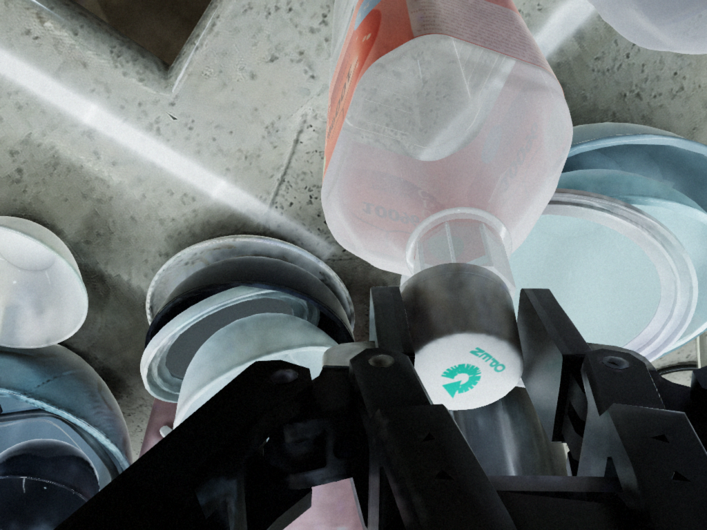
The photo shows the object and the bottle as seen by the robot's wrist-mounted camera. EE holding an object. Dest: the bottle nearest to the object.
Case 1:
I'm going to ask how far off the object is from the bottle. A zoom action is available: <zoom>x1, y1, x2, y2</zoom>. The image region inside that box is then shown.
<zoom>360, 210, 570, 420</zoom>
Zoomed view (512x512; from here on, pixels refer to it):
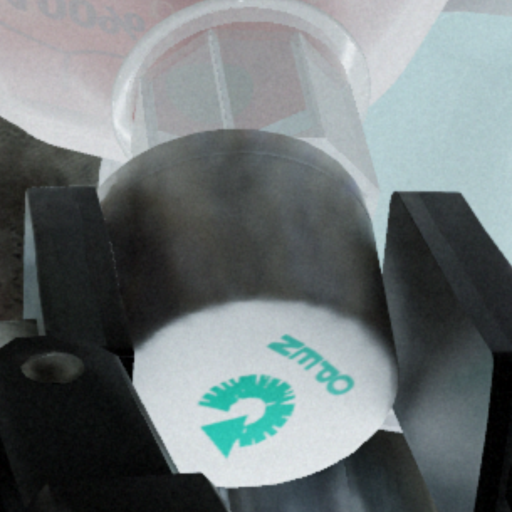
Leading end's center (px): (220, 239)
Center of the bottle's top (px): (259, 223)
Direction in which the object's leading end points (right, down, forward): [0.00, -0.64, 0.77]
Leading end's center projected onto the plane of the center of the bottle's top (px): (215, 206)
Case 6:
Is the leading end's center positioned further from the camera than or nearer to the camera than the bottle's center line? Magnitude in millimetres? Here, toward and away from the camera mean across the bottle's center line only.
Nearer, 3.8 mm
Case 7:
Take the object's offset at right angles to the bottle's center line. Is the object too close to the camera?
Yes.
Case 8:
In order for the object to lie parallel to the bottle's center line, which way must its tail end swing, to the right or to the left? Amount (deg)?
0 degrees
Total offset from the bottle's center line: 6.0 mm
